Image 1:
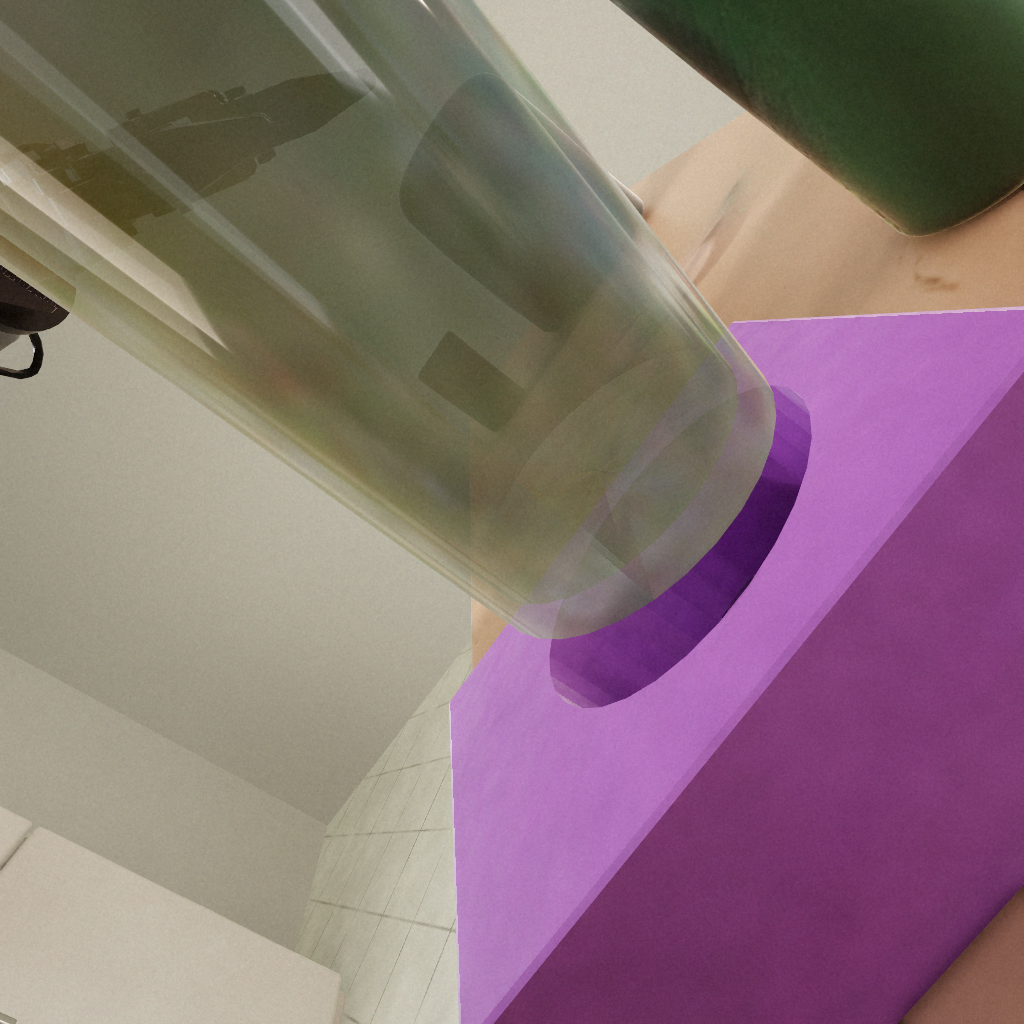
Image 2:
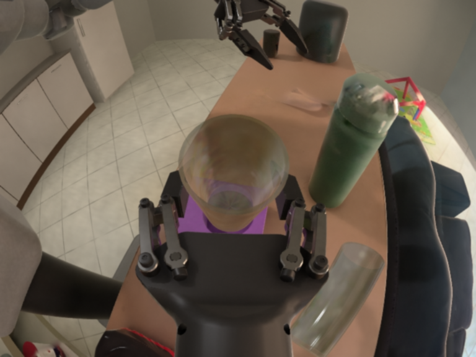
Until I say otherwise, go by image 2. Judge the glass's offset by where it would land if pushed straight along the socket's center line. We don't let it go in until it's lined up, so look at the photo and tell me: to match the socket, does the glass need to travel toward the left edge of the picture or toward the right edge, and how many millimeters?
Toward the left edge, 3.6 mm
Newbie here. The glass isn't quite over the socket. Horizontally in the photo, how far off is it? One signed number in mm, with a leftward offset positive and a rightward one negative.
-3.6 mm
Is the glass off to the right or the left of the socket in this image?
The right
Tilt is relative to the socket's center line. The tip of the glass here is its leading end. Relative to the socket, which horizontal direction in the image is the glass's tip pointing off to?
Left
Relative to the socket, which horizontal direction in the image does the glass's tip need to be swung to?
Right
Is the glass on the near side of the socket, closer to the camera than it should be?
No
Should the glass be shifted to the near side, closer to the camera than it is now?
Yes
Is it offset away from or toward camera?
Away
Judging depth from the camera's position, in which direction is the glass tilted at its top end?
Toward the camera's position
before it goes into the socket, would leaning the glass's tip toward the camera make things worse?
no
